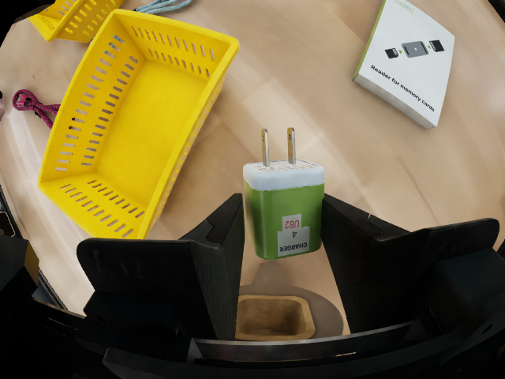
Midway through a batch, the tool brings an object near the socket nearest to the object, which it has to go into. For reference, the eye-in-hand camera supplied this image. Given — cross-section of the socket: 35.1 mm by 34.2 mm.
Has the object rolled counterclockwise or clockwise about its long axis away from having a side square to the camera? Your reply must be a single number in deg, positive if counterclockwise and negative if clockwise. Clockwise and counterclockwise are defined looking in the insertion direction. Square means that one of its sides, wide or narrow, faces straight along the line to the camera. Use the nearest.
18.4
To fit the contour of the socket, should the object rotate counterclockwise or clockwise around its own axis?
Clockwise
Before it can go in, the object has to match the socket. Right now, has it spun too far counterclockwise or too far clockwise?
counterclockwise
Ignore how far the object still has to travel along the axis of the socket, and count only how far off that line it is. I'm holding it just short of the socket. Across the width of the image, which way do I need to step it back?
To the left.
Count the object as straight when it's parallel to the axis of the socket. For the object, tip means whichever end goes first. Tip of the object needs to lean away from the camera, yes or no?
No
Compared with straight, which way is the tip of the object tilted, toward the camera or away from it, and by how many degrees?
Away from the camera, 11.1°
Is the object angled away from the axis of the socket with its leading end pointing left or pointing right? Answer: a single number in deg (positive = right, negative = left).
3.2
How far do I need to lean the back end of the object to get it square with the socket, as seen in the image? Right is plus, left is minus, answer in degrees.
3.2°
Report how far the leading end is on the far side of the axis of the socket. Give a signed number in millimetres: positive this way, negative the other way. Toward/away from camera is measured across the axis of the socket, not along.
10.2
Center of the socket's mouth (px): [270, 315]
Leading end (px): [283, 242]
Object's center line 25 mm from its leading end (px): [282, 195]
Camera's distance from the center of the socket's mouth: 12.8 cm
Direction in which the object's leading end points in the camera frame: [0.06, 0.96, 0.26]
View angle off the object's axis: 61.7°
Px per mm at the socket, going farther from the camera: 1.1
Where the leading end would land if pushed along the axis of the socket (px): [279, 305]
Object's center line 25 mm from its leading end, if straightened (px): [285, 193]
